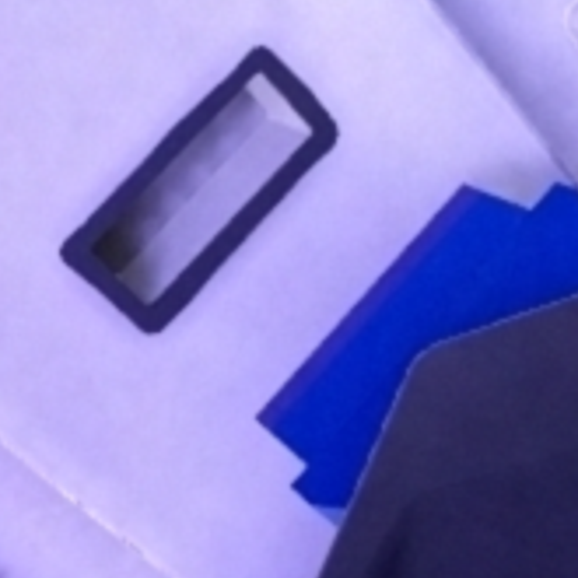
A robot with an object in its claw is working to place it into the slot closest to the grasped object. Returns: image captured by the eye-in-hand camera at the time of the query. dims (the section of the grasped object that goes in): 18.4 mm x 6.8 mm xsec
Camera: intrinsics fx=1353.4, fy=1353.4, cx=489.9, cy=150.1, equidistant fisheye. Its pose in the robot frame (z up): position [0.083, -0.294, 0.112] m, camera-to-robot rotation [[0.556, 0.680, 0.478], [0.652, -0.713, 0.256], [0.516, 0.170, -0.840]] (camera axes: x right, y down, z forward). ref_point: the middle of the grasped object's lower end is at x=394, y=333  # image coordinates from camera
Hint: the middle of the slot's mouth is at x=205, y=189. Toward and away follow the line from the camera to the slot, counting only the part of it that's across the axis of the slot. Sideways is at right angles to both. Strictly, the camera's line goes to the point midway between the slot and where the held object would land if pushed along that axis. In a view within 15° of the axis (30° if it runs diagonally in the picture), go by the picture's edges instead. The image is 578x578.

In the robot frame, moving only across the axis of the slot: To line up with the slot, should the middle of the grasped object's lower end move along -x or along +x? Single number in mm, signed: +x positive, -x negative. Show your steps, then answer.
Move toward the bottom of the picture ≈ -1.6 mm, along [0.23, -0.97, 0.00]
Move to the far side ≈ -2.2 mm, along [0.97, 0.23, 0.00]
x: -1.6 × 0.23 + -2.2 × 0.97 = -2.5 mm
=> -2.5
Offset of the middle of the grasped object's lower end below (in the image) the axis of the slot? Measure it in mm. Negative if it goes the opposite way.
+1.6
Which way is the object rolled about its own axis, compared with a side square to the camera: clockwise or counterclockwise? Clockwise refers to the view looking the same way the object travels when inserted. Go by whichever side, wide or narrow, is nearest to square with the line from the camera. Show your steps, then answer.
Across its leading end, its midline runs from x=290, y=451 to x=494, y=219
Square to the camera, that would run from x=313, y=466 to x=475, y=200
So it's rolled about 12° clockwise
=> Clockwise
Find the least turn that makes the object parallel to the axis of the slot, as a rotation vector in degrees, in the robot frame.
[1, -1, 0]
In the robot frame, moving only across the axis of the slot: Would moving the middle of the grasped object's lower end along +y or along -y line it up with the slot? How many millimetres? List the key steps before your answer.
Move toward the bottom of the picture ≈ -1.6 mm, along [0.23, -0.97, 0.00]
Move to the far side ≈ -2.2 mm, along [0.97, 0.23, 0.00]
y: -1.6 × -0.97 + -2.2 × 0.23 = 1.0 mm
=> +y, 1.0 mm
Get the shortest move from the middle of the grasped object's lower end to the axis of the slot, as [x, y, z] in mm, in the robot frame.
[-2.6, 1.1, 0.0]
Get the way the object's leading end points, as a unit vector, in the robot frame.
[-0.02, -0.01, -1.00]
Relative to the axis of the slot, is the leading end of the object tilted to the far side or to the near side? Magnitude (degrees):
Near side, 1°
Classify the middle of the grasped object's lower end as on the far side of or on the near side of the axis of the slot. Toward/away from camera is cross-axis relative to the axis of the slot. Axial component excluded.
Far side
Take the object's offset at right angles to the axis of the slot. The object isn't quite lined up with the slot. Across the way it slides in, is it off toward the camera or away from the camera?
away
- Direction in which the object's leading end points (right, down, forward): [-0.53, -0.18, 0.83]
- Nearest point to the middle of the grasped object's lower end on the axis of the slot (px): x=380, y=293
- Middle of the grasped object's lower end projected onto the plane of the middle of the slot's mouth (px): x=217, y=221
